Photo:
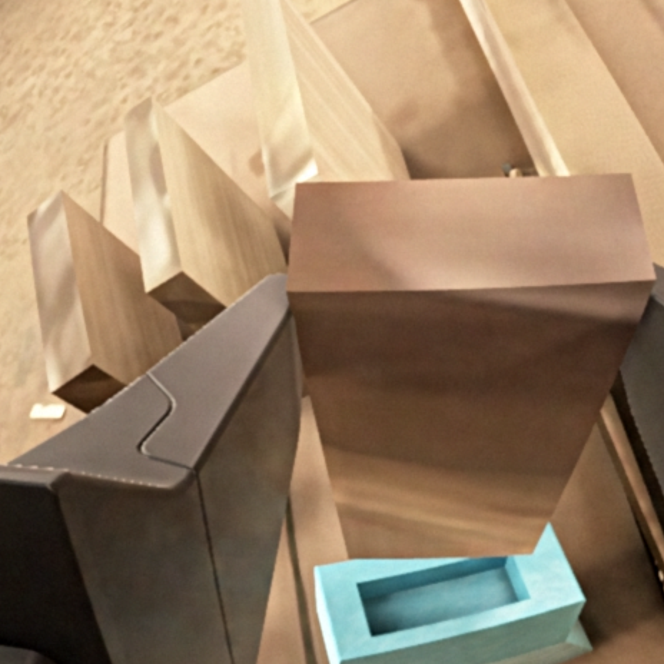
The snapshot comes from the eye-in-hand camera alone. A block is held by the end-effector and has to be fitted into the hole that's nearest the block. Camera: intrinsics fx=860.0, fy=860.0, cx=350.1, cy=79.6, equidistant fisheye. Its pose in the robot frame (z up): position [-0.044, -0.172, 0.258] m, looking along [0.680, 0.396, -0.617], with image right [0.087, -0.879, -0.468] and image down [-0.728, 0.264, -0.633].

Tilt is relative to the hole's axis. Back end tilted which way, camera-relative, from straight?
Toward the camera.
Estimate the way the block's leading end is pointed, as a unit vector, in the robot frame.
[-0.06, 0.41, -0.91]
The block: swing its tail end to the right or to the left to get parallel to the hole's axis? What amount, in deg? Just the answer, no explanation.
0°
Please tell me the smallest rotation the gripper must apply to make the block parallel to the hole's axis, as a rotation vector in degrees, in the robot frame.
[2, 14, 6]
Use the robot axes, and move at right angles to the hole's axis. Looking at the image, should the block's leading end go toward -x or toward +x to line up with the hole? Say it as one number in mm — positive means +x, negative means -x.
-0.6
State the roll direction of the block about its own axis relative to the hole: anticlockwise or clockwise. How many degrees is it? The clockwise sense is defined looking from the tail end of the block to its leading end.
clockwise, 15°
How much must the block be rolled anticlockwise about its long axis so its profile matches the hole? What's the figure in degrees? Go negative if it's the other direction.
+15
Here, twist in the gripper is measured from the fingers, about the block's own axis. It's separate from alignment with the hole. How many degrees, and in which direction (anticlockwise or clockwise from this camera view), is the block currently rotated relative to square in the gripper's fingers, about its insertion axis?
2°, clockwise
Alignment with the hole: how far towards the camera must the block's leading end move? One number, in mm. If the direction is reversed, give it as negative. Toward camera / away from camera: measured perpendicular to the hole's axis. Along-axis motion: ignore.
+0.3
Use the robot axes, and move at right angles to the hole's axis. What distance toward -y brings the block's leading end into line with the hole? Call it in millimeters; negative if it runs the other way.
+3.3
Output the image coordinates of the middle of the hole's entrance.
(443, 592)
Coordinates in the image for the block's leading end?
(440, 526)
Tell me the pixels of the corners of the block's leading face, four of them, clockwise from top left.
(350, 496), (527, 491), (532, 554), (348, 559)
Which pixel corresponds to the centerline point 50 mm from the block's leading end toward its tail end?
(449, 449)
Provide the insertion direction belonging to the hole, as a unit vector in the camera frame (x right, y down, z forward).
[0.00, 0.88, 0.48]
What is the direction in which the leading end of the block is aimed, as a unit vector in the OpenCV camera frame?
[0.06, 0.72, 0.69]
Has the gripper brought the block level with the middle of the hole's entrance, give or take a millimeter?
no
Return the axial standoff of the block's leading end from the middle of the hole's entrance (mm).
33.3 mm
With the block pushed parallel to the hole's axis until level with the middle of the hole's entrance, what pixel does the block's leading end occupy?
(430, 589)
